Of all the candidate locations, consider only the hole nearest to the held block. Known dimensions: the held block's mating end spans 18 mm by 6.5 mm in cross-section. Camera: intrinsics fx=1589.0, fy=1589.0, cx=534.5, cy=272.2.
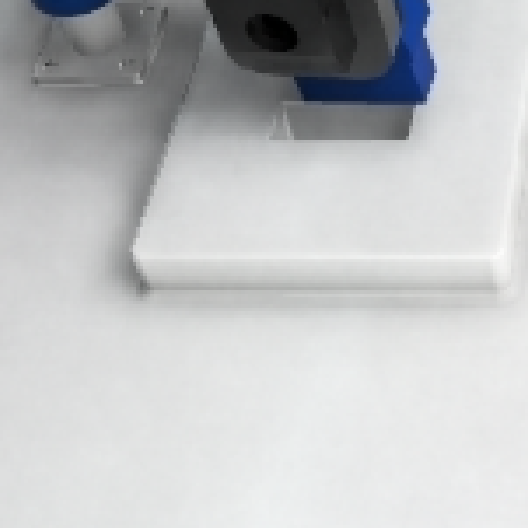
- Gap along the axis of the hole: 2 mm
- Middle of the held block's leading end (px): (370,86)
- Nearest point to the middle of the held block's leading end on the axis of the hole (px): (339,109)
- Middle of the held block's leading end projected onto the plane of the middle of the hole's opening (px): (372,96)
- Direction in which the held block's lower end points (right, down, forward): [0.20, 0.61, 0.77]
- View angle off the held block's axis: 48 degrees
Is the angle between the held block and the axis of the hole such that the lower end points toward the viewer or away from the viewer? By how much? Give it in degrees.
1 degree away
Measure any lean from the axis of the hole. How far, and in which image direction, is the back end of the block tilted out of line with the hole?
6° to the left
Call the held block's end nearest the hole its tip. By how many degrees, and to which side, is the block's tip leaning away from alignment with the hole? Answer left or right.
6 degrees, right
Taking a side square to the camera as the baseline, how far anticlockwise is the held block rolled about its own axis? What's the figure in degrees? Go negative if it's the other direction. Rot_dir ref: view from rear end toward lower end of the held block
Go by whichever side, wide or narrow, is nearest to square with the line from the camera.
-31
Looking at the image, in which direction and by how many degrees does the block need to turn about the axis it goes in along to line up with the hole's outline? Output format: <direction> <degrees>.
counterclockwise 7
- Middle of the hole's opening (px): (342,120)
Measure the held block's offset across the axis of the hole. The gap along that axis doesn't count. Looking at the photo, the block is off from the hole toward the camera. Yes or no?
No
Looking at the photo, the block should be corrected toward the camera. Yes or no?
Yes
